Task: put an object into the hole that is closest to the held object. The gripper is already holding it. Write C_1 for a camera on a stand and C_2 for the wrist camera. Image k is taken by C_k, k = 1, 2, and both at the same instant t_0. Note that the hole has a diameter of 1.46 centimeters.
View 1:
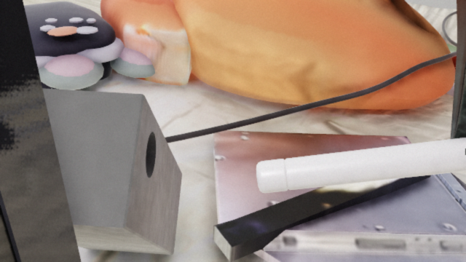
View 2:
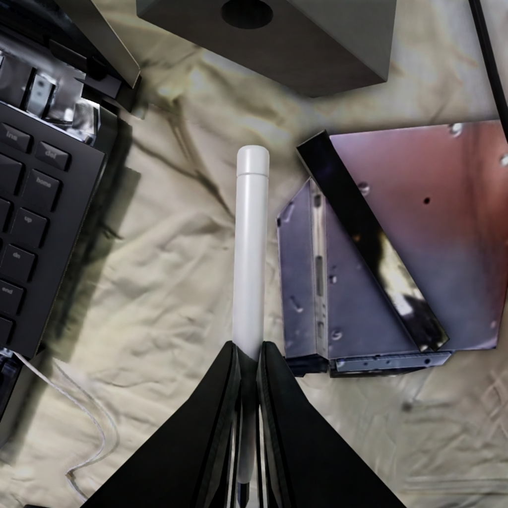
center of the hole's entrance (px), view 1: (151, 154)
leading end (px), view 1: (257, 177)
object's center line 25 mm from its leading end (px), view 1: (334, 169)
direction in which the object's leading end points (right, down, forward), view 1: [-0.98, 0.12, 0.13]
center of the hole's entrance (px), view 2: (246, 14)
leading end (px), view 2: (253, 149)
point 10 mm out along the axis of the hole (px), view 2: (246, 55)
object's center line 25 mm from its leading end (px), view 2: (251, 224)
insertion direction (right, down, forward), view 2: [0.03, -0.98, -0.21]
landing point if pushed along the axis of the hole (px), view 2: (256, 30)
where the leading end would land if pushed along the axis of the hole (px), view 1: (154, 171)

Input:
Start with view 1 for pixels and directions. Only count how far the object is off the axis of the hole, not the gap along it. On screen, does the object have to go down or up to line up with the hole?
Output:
Up

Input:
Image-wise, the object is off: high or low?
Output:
Low

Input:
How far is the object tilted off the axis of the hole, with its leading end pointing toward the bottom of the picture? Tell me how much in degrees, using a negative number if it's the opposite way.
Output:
10

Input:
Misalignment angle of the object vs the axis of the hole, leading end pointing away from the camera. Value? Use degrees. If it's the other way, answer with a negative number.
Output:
7

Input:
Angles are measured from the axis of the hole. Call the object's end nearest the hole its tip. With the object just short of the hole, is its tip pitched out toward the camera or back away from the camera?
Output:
Back away from the camera

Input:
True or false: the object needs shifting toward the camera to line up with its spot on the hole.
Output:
True

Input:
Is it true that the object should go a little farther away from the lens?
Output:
No
